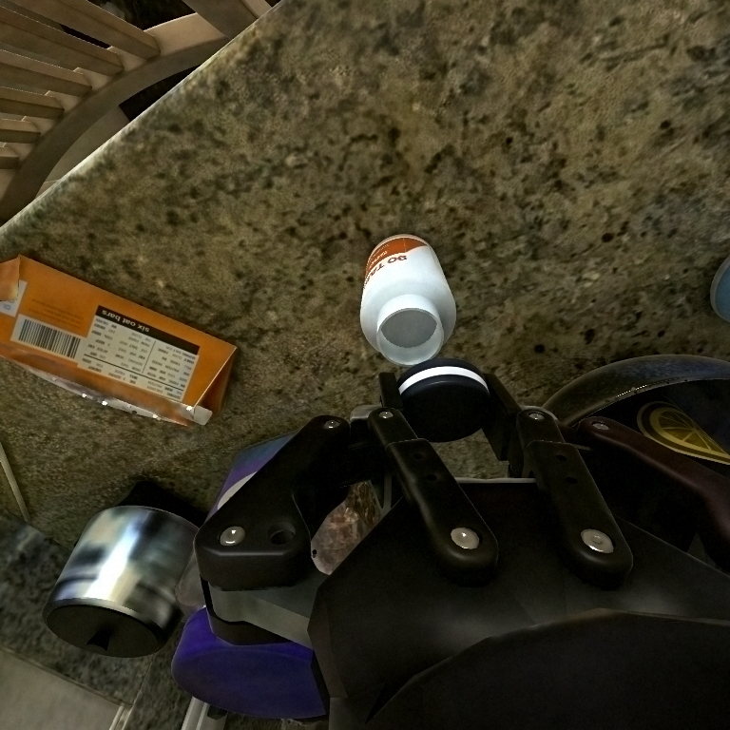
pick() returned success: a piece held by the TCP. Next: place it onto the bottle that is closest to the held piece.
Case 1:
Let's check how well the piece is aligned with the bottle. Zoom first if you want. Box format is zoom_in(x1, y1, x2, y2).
zoom_in(320, 260, 510, 450)
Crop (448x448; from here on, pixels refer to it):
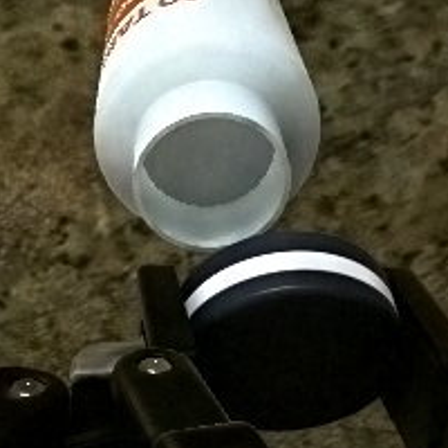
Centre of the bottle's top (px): (211, 185)
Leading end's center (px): (279, 307)
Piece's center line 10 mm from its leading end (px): (287, 349)
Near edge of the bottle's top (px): (199, 113)
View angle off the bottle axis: 28 degrees
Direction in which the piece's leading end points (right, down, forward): [0.00, -0.69, 0.72]
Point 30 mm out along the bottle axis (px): (221, 267)
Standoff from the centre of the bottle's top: 23 mm
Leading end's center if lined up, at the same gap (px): (218, 245)
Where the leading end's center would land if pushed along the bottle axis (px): (266, 243)
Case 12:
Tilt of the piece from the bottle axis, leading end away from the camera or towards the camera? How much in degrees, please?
Towards, 12 degrees
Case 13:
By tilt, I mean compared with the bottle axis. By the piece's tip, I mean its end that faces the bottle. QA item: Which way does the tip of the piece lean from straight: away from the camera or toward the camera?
The tip leans 12° toward the camera.
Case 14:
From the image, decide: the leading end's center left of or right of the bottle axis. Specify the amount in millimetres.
Right, 9 mm
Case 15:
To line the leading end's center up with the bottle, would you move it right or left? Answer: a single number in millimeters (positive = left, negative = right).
9
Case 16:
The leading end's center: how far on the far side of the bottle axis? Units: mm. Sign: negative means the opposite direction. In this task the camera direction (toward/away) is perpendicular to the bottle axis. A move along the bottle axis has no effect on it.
16
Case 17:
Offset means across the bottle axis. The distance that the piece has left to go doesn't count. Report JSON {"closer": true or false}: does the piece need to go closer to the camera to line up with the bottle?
{"closer": true}
